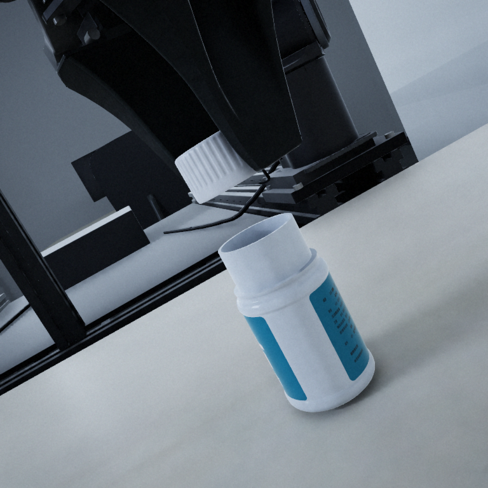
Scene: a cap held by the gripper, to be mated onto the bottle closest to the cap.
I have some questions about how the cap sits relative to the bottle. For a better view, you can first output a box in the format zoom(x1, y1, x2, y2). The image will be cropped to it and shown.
zoom(160, 90, 370, 300)
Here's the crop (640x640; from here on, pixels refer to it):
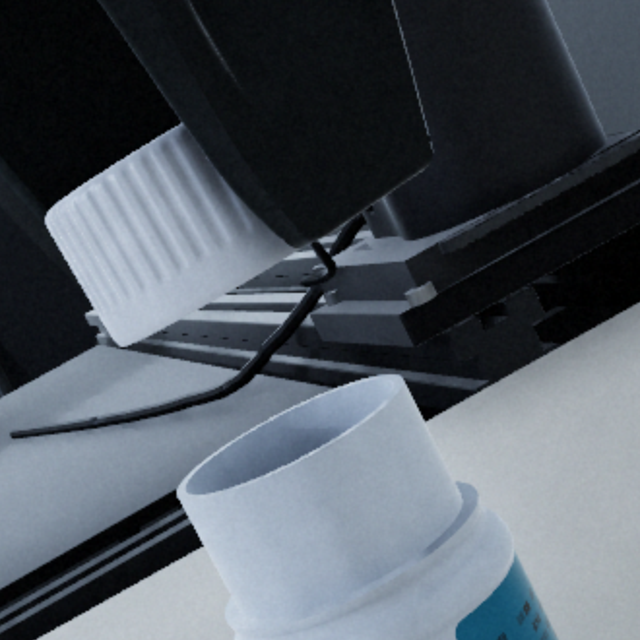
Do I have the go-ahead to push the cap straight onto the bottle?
No. Swing the cap's tail end 3 degrees right and 2 degrees closer to the camera, pivoting on its leading end. Shift the cap 4.5 mm left and 2.6 mm closer to the camera. Then slide it straight on.
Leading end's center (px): (246, 272)
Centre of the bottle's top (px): (288, 435)
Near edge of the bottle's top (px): (300, 461)
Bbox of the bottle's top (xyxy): [176, 373, 403, 499]
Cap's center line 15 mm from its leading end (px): (182, 162)
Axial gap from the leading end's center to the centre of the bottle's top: 19.6 mm
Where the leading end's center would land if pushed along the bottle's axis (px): (319, 414)
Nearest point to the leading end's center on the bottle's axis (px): (213, 291)
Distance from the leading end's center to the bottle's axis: 5.2 mm
